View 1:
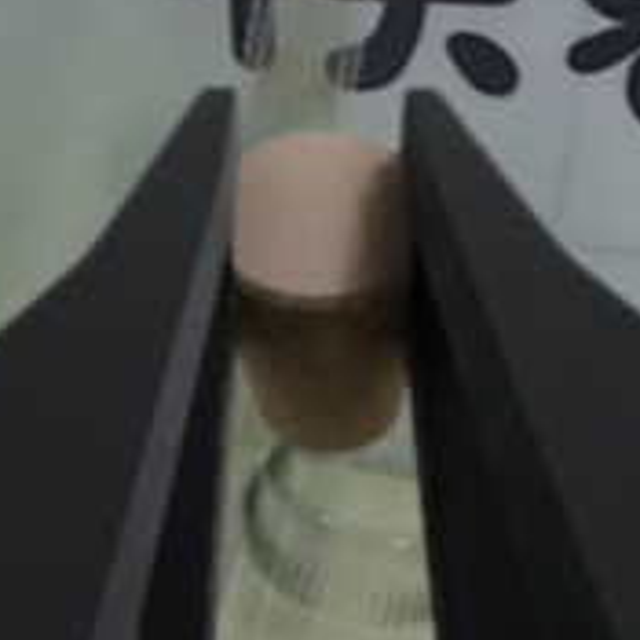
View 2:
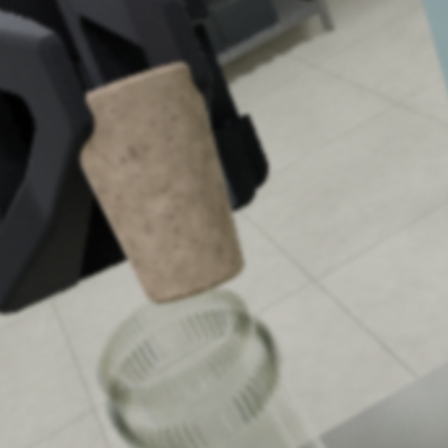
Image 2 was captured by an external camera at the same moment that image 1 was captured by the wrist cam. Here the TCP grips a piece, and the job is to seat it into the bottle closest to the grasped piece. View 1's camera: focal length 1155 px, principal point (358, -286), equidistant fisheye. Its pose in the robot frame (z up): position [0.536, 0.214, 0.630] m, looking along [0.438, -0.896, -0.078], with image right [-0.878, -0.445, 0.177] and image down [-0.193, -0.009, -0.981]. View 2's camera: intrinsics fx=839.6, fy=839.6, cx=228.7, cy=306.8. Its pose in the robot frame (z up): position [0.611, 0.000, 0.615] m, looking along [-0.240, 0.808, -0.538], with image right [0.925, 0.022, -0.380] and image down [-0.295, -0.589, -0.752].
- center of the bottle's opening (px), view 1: (390, 460)
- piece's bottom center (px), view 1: (330, 395)
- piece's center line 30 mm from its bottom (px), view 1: (321, 231)
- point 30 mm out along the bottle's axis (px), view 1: (445, 250)
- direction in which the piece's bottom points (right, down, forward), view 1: [0.01, 0.91, 0.41]
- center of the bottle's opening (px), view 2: (167, 334)
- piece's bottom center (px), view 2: (198, 286)
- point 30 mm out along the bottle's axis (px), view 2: (83, 186)
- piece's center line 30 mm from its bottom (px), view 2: (132, 107)
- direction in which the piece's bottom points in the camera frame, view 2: [0.34, 0.92, 0.19]
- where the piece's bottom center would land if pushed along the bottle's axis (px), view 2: (213, 315)
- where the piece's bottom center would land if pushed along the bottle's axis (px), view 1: (321, 436)
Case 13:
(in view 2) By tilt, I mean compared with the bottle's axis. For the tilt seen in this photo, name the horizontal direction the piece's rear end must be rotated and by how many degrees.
Left, 8°
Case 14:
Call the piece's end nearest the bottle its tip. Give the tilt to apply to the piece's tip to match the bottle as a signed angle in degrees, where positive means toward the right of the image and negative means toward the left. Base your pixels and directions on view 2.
+8°
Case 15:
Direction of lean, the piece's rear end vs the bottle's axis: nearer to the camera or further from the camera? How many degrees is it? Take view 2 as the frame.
further, 21°
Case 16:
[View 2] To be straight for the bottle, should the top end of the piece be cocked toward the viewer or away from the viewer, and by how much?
Toward the viewer, 21°
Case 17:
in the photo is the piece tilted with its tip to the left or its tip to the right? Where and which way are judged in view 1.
right
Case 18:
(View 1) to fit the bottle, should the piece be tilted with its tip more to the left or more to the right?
left
